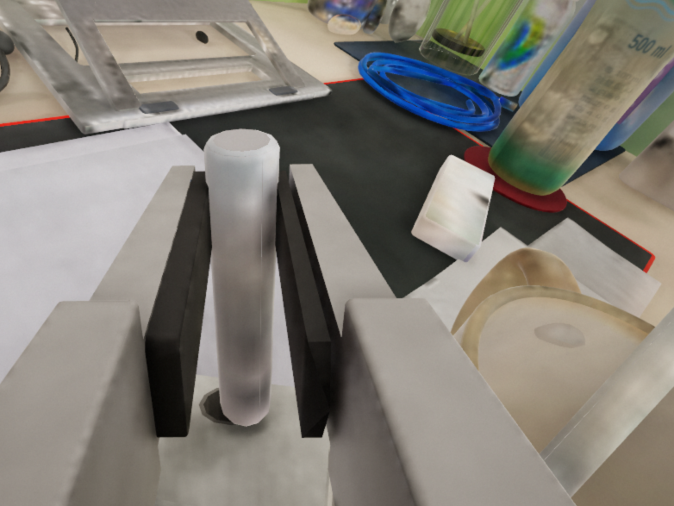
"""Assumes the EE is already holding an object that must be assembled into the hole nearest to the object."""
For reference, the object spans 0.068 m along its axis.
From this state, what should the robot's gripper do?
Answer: Tilt the object's tail end 22° away from the viewer, pivoting on its leading end. Move the object 3.3 mm to the left and 8.4 mm away from the viewer. Then guide it straight in.

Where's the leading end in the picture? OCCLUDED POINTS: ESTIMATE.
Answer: x=245, y=405

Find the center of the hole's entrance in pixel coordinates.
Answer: x=232, y=403

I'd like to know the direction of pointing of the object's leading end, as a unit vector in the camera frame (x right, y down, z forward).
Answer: [0.01, 0.84, 0.54]

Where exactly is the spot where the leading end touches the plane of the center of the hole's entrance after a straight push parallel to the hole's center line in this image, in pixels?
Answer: x=245, y=424

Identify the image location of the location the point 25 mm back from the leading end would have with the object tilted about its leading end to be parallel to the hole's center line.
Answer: x=244, y=306
